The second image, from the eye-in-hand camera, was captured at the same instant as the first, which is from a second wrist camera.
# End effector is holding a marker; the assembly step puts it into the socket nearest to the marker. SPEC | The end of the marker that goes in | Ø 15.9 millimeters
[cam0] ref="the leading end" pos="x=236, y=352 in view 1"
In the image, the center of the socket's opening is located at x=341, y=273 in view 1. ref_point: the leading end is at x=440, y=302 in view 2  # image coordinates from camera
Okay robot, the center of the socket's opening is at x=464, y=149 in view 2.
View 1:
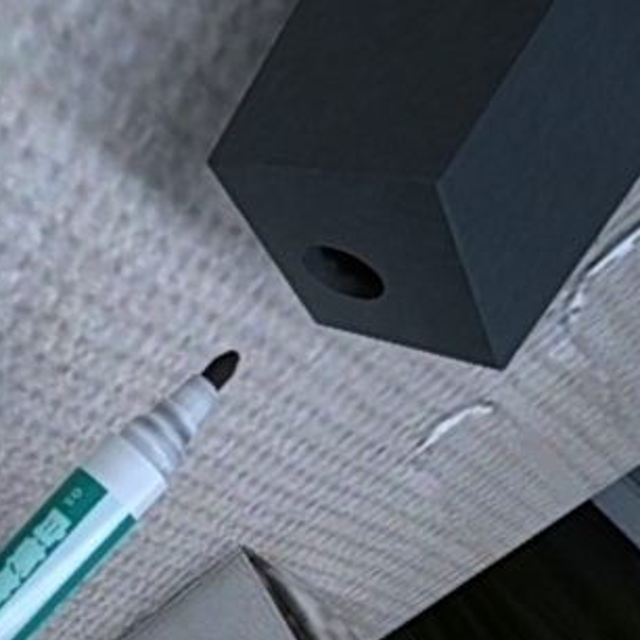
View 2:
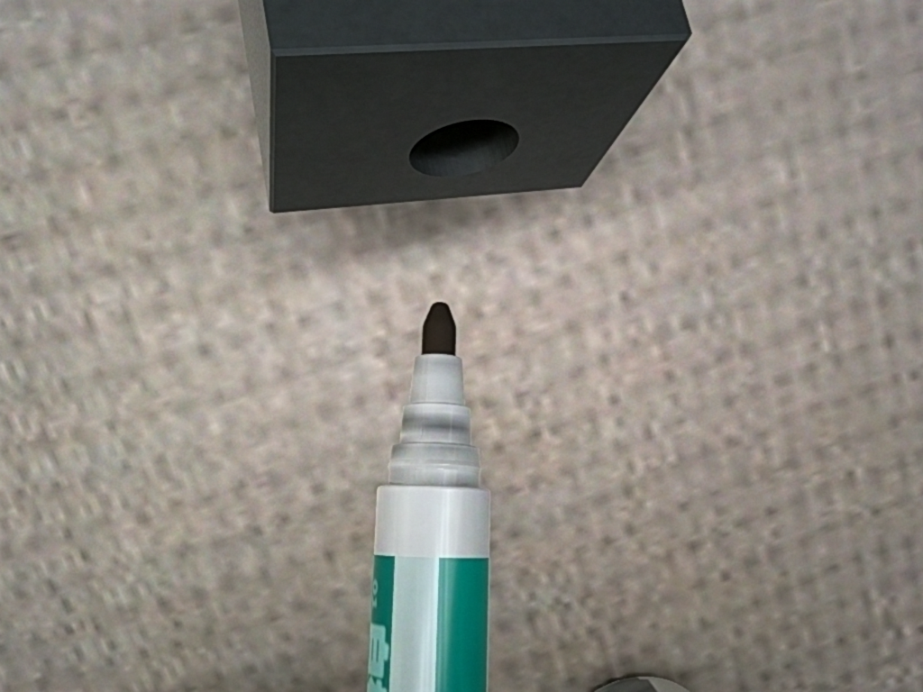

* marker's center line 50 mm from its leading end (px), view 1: x=56, y=548
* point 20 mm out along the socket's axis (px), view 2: x=491, y=275
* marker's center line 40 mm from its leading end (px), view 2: x=430, y=587
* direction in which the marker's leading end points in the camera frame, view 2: [0.03, -0.98, 0.21]
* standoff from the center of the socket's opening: 21.1 mm
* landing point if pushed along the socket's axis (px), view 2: x=414, y=172
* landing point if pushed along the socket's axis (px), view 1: x=301, y=247
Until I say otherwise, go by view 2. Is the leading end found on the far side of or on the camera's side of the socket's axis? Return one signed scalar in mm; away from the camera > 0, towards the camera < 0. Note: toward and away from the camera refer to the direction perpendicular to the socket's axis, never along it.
+4.0
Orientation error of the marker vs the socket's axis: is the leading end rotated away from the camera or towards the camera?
towards
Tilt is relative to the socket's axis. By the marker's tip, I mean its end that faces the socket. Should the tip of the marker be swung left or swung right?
It should be swung left.
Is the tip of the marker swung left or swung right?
It's swung right.
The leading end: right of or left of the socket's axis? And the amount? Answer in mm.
left, 8.0 mm
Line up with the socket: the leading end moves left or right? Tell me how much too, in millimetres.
right, 8.0 mm
